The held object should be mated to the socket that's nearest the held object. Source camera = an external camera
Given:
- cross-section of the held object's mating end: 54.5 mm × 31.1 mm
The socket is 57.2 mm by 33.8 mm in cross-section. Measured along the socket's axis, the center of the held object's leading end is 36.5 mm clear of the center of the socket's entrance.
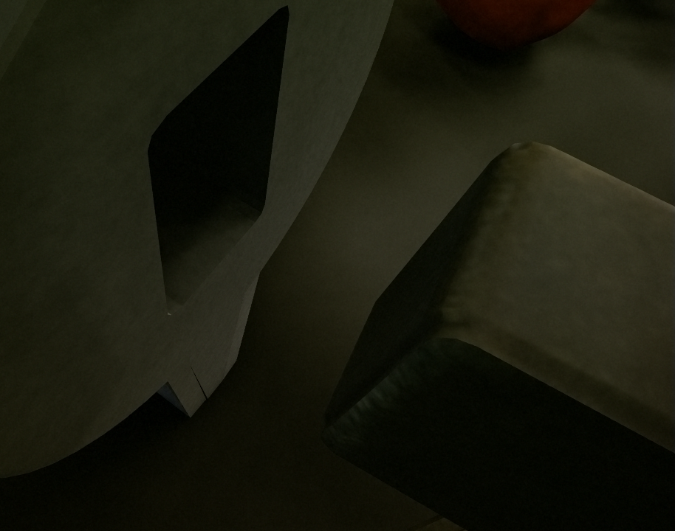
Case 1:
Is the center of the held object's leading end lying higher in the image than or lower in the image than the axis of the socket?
lower
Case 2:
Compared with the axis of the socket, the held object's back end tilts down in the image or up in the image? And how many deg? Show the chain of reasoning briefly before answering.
Leading end at [389, 309]
30 mm back along its center line: [588, 412]
If it were straight, that would be at [589, 435]
The difference has a component of 19.2 px up in the image
At about 7.49 px/mm, that's 19.2 / 7.49 = 2.6 mm
Its back end leans asin(2.6 / 30) = 5° that way, so its leading end points down in the image
So: up, 5°
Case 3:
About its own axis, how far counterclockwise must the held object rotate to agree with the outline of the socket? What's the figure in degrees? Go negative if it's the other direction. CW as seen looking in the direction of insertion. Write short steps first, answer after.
Across its leading end, its midline runs from [350, 395] to [422, 234]
Matched to the socket, that would run from [349, 396] to [423, 233]
So it's rolled about 1° clockwise
So: 1
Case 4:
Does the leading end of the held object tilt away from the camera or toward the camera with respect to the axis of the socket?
toward
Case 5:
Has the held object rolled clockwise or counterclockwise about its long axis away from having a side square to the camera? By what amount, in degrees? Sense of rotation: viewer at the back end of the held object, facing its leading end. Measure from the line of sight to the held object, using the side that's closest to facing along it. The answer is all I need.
clockwise, 31°
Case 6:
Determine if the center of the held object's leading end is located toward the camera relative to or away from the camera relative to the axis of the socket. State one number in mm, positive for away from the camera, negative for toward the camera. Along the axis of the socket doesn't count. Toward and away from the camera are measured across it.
-10.6
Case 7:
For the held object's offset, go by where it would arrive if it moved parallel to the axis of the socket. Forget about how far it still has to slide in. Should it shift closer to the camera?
No
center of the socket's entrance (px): [220, 184]
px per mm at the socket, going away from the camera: 2.0
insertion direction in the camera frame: [-0.79, -0.53, 0.31]
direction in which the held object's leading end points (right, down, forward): [-0.87, -0.46, 0.16]
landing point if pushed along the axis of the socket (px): [192, 186]
